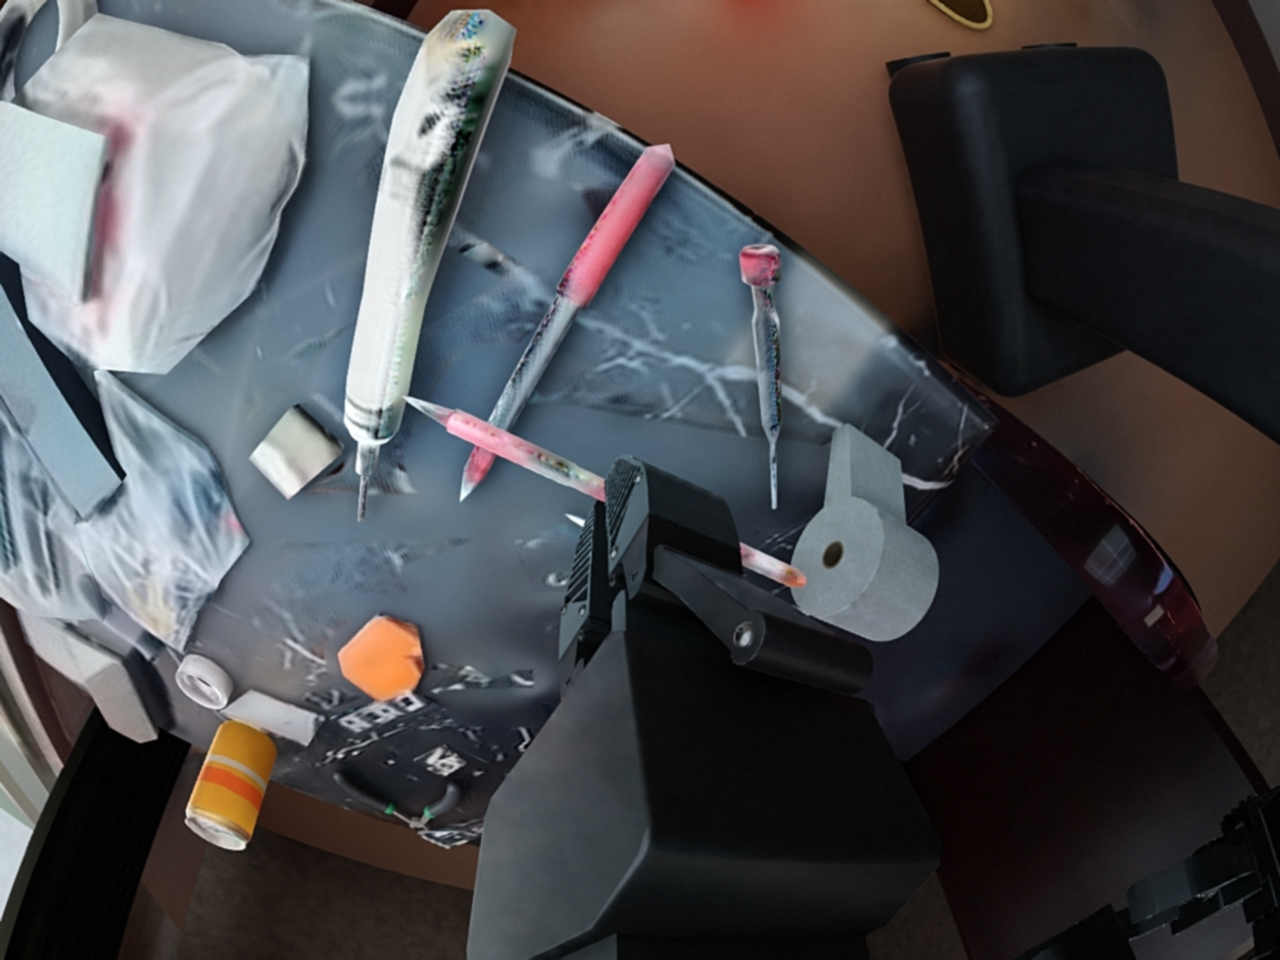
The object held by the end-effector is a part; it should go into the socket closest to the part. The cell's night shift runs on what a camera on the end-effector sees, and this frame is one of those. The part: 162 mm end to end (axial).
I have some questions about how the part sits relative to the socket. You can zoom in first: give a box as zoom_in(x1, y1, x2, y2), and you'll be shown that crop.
zoom_in(720, 460, 900, 640)
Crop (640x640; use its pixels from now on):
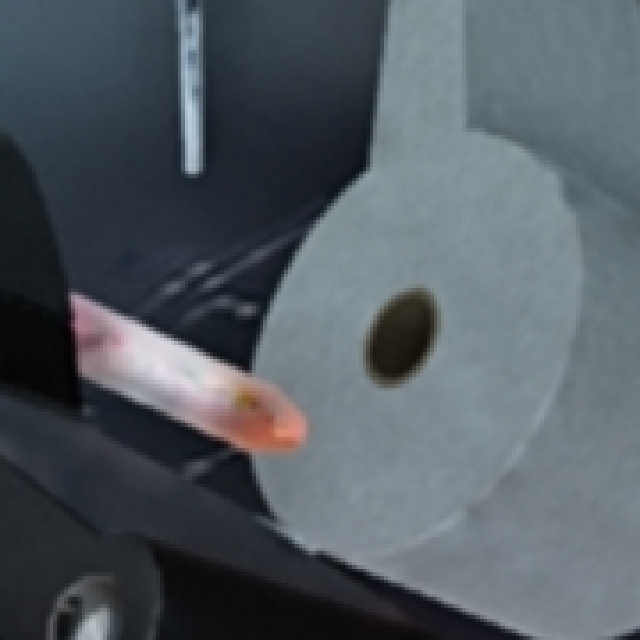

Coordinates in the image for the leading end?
[295, 434]

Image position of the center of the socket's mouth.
[401, 337]

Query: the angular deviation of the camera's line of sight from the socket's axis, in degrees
49

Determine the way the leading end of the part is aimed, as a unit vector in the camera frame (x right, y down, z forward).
[0.89, 0.42, 0.17]

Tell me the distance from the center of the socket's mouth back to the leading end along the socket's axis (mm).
13.5

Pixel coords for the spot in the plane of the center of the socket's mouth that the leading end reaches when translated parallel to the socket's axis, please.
[379, 472]

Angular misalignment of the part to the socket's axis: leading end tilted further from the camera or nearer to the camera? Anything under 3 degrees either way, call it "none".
nearer

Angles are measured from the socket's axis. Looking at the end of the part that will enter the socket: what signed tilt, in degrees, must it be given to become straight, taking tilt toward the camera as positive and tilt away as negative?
-10°

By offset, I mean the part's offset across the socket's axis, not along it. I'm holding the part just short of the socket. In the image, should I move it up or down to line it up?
up

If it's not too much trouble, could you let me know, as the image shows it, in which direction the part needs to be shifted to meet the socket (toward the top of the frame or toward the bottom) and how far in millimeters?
Toward the top of the frame, 14.8 mm

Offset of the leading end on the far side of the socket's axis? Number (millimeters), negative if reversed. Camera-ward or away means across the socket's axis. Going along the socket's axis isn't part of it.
-6.8

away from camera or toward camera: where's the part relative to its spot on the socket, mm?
toward camera, 6.8 mm

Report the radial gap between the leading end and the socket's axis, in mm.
16.3
